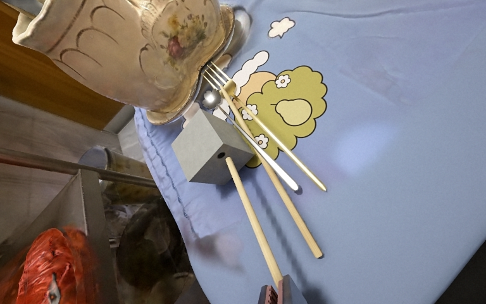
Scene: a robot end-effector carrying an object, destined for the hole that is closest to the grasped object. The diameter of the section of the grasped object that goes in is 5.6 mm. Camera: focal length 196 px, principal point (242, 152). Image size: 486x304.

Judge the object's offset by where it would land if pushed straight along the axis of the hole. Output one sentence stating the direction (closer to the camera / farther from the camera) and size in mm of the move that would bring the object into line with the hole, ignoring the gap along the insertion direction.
Move it 5.3 mm closer to the camera.

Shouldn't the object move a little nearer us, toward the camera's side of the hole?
Yes

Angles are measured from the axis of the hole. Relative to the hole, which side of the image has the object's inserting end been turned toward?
Right

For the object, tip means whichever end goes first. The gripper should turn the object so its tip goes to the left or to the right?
So the tip goes to the left.
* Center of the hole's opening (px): (221, 155)
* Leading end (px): (228, 158)
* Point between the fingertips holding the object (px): (283, 299)
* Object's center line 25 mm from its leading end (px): (237, 181)
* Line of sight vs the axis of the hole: 57°
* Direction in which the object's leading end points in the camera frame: [-0.37, -0.76, 0.53]
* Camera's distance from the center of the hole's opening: 17.4 cm
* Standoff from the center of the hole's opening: 3.0 mm
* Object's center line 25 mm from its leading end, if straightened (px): (241, 179)
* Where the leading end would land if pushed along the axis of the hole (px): (226, 155)
